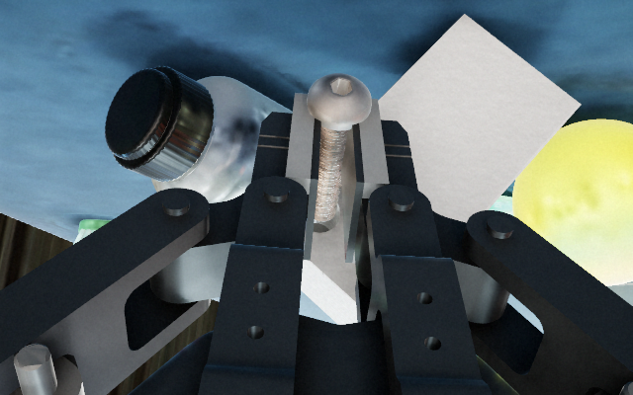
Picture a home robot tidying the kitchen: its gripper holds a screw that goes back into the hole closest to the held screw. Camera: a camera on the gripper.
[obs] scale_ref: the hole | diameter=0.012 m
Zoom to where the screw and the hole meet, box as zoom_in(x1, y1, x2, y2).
zoom_in(260, 150, 380, 270)
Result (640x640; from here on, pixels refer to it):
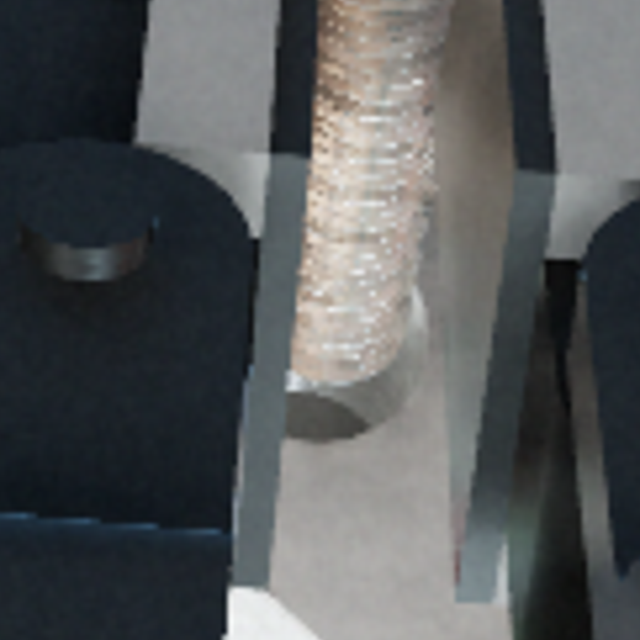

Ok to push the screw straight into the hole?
Not yet. Tilt the screw's back end 14 degrees nearer to the camera, pivoting on its leading end. Then guide it straight in.

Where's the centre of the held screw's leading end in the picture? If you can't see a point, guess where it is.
(332, 331)

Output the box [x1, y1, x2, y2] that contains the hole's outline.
[208, 231, 428, 441]

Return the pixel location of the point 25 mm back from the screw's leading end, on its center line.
(373, 65)

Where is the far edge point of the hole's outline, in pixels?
(335, 231)

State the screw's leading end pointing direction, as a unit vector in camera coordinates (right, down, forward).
[-0.07, 0.53, 0.85]

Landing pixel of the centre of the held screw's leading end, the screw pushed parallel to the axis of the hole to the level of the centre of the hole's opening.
(330, 342)

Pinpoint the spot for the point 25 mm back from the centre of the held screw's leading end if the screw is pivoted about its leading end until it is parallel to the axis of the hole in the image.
(357, 177)
